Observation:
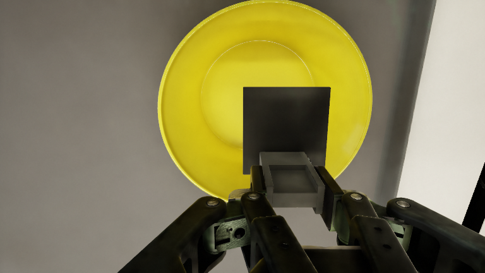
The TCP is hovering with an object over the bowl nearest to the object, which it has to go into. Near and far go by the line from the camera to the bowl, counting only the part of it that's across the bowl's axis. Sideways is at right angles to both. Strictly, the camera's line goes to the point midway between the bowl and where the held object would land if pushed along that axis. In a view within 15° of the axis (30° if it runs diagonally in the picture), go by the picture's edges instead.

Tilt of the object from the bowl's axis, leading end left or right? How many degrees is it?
right, 1°

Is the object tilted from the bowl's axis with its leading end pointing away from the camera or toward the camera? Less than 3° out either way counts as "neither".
away

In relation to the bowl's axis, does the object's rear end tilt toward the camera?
yes
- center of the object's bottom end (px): (284, 130)
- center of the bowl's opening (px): (266, 118)
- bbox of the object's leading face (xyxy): [242, 86, 329, 170]
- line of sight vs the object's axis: 19°
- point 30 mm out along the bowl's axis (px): (272, 131)
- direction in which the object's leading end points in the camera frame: [-0.01, -0.31, 0.95]
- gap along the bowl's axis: 37 mm
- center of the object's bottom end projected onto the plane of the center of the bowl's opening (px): (275, 115)
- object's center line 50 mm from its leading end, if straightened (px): (302, 163)
